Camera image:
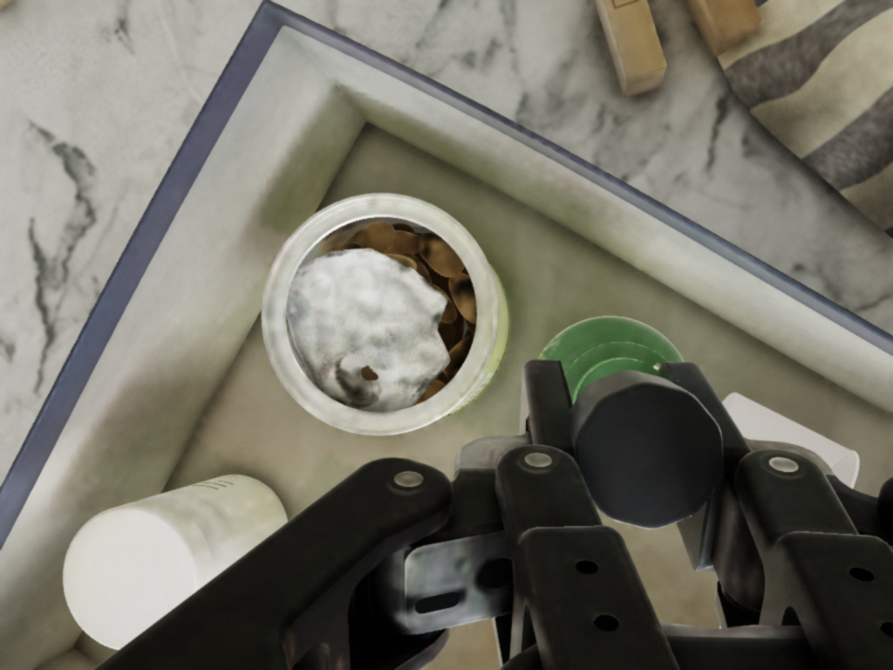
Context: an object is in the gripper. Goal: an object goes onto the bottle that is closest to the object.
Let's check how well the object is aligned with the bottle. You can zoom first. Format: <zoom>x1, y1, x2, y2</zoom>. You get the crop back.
<zoom>480, 290, 750, 560</zoom>
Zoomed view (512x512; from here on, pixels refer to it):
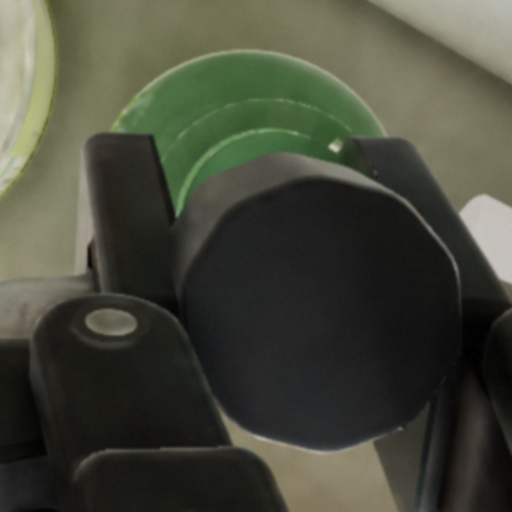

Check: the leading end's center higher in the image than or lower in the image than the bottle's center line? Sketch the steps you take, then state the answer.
Leading end at (285, 279), bottle at (275, 225)
Gap along the axis ≈ 30.7 mm
Pushed straight on, it lands at (268, 258)
Its miss has a component of 32.4 px down in the image
Scale that way ≈ 9.44 px/mm
Offset = 32.4 / 9.44 = 3.4 mm
=> lower

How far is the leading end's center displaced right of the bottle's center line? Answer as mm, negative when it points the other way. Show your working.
Leading end at (285, 279), bottle at (275, 225)
Gap along the axis ≈ 30.7 mm
Pushed straight on, it lands at (268, 258)
Its miss has a component of 7.0 px left
Scale that way ≈ 9.59 px/mm
Offset = 7.0 / 9.59 = 0.7 mm
=> -0.7

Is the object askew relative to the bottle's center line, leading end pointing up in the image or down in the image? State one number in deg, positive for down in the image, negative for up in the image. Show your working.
Leading end at (285, 279)
10 mm back along its center line: (308, 305)
If it were straight, that would be at (292, 288)
The difference has a component of 17.5 px down in the image
At about 12.29 px/mm, that's 17.5 / 12.29 = 1.4 mm
Its back end leans asin(1.4 / 10) = 8° that way, so its leading end points up in the image
=> -8

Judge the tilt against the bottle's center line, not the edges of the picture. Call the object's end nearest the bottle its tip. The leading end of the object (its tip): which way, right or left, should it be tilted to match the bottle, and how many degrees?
Right, 7°

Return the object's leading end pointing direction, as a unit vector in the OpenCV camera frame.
[0.02, -0.10, 0.99]

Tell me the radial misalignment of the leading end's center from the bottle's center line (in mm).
3.5
